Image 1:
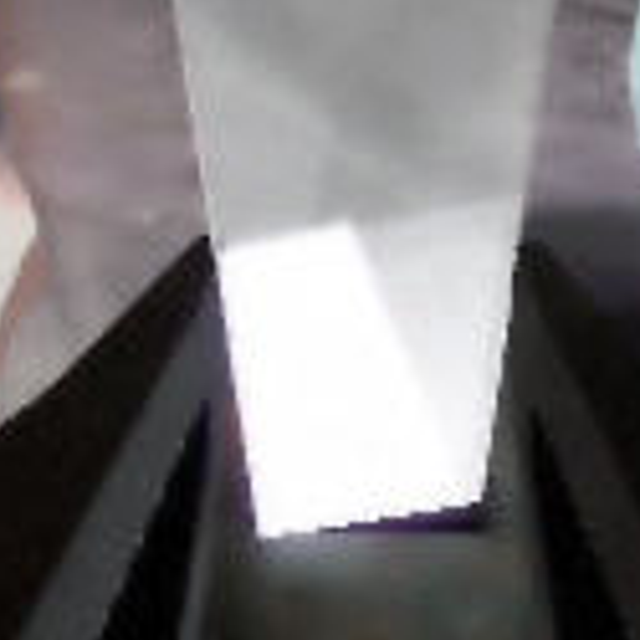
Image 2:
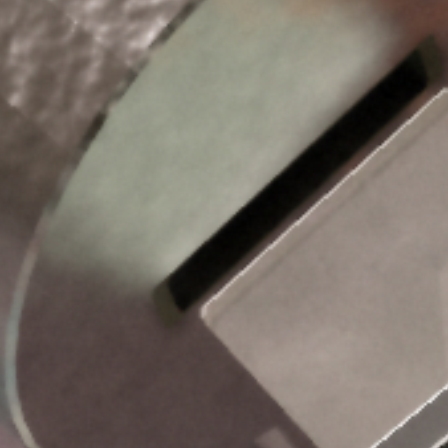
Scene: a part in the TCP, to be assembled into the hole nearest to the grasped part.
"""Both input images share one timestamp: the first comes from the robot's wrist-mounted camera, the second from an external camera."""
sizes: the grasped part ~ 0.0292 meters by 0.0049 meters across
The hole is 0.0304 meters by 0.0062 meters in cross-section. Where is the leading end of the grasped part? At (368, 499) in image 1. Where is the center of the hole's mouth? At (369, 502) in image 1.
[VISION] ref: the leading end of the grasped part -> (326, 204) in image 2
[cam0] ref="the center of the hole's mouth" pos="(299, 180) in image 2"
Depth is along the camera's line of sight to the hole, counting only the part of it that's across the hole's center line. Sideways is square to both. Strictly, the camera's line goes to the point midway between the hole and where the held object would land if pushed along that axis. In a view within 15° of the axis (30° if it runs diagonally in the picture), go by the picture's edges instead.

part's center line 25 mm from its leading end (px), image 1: (368, 411)
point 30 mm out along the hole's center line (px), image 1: (348, 451)
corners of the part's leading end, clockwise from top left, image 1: (256, 496), (472, 462), (481, 502), (259, 538)
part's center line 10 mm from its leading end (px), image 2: (402, 285)
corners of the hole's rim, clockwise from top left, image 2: (165, 280), (418, 46), (429, 83), (180, 315)
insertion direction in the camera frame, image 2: [-0.68, -0.57, 0.47]
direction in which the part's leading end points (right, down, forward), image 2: [-0.65, -0.70, 0.31]
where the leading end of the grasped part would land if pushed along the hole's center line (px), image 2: (297, 180)
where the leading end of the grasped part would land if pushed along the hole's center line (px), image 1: (370, 504)
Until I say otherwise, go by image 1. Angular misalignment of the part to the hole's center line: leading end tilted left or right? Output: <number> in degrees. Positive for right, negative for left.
-5
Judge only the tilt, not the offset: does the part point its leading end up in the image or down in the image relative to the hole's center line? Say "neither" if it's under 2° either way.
down
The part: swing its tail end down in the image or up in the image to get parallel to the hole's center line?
down
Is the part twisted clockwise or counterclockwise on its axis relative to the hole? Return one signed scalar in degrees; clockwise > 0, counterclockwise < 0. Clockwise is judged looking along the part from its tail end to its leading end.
-10
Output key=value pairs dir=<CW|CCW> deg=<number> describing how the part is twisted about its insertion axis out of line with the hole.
dir=CCW deg=10
